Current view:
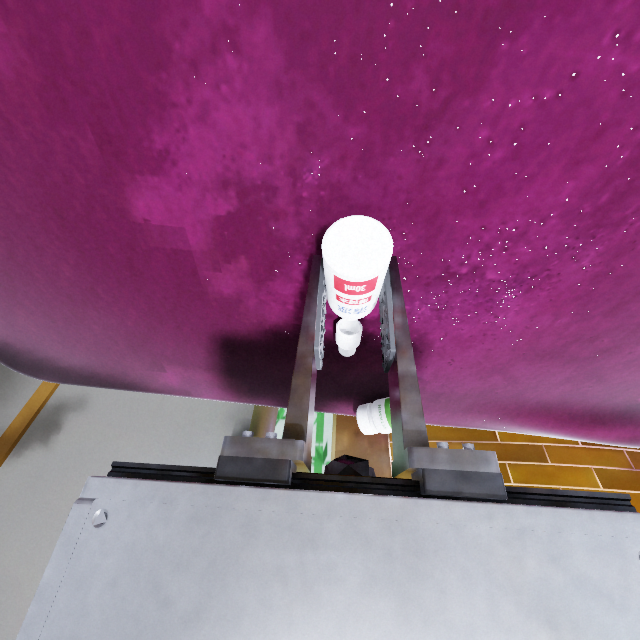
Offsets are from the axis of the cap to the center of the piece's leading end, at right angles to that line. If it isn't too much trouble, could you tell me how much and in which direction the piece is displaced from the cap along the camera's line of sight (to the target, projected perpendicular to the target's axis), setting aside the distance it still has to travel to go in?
3 mm toward the camera
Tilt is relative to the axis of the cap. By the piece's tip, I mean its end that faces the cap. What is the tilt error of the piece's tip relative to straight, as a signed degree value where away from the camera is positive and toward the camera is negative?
+23.6°
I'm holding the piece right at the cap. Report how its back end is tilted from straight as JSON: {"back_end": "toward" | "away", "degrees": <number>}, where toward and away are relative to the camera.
{"back_end": "toward", "degrees": 23.6}
